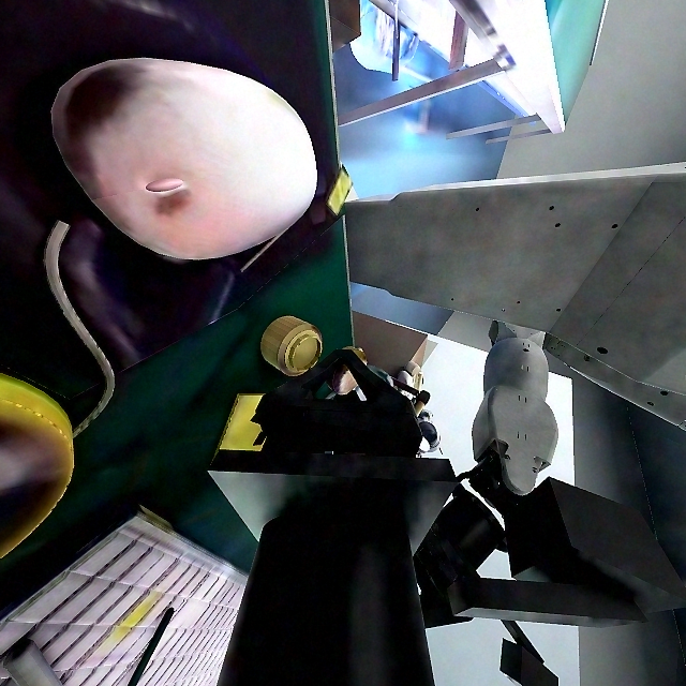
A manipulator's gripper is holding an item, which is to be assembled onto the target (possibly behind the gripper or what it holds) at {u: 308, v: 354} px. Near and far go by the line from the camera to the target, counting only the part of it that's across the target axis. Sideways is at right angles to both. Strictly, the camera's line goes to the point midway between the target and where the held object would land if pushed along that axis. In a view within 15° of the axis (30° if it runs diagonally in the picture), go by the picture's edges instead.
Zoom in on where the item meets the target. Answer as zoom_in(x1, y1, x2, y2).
zoom_in(260, 290, 370, 400)
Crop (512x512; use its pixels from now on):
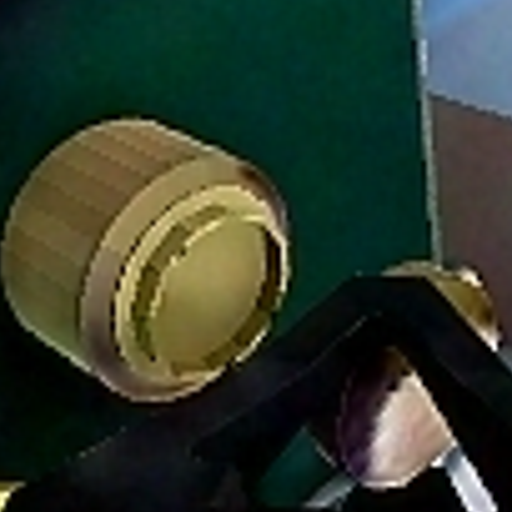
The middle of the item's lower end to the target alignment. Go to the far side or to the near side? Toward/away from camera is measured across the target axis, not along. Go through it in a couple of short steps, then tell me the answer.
Leading end at x=390, y=365, target at x=223, y=298
Gap along the axis ≈ 30.7 mm
Pushed straight on, it lands at x=272, y=301
Its miss has a component of 44.3 px to the far side
Scale that way ≈ 3.28 px/mm
Offset = 44.3 / 3.28 = 13.5 mm
=> Near side
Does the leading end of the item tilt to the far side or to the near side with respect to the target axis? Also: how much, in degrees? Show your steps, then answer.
Leading end at x=390, y=365
10 mm back along its center line: x=430, y=389
If it were straight, that would be at x=434, y=389
The difference has a component of 3.1 px to the near side
At about 2.58 px/mm, that's 3.1 / 2.58 = 1.2 mm
Its tail end leans asin(1.2 / 10) = 7° that way, so its leading end points to the far side
=> Far side, 7°
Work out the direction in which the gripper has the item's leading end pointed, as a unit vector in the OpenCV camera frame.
[-0.69, -0.33, 0.65]
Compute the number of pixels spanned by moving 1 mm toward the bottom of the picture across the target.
5.4
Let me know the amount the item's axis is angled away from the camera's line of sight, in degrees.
54°
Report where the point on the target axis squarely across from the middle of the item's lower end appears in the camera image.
x=345, y=366
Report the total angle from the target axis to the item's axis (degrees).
7°
